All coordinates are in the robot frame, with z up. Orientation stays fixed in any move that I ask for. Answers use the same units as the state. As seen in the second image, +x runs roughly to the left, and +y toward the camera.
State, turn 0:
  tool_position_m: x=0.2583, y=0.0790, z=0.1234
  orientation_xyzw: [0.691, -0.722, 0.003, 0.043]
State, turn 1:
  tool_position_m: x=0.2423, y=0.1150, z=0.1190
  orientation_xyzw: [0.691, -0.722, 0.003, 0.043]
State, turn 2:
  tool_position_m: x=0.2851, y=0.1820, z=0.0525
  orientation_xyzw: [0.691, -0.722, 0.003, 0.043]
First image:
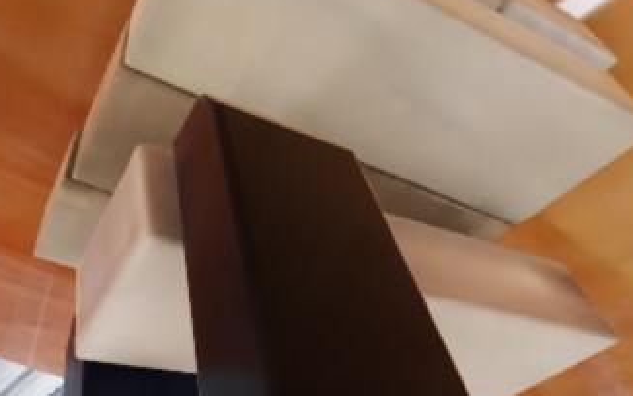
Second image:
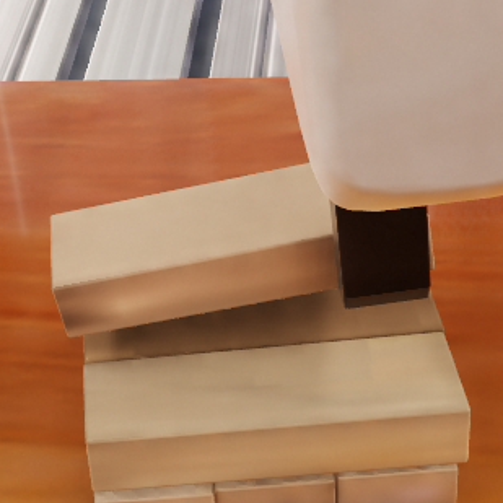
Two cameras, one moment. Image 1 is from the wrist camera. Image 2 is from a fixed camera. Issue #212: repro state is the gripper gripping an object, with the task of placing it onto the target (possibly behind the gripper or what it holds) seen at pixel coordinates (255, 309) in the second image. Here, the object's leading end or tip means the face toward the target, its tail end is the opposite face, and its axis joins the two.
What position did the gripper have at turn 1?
x=0.2423, y=0.1150, z=0.1190
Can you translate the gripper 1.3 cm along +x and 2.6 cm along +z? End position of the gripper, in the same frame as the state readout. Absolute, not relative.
x=0.2981, y=0.1820, z=0.0785
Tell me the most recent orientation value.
[0.691, -0.722, 0.003, 0.043]
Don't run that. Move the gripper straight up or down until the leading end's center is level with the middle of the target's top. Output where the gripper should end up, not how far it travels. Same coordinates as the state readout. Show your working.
Now at x=0.2851, y=0.1820, z=0.0525
Move by x=0.0000, y=0.0000, z=-0.0141
x: 0.2851 + 0.0000 = 0.2851
y: 0.1820 + 0.0000 = 0.1820
z: 0.0525 - 0.0141 = 0.0384
=> x=0.2851, y=0.1820, z=0.0384
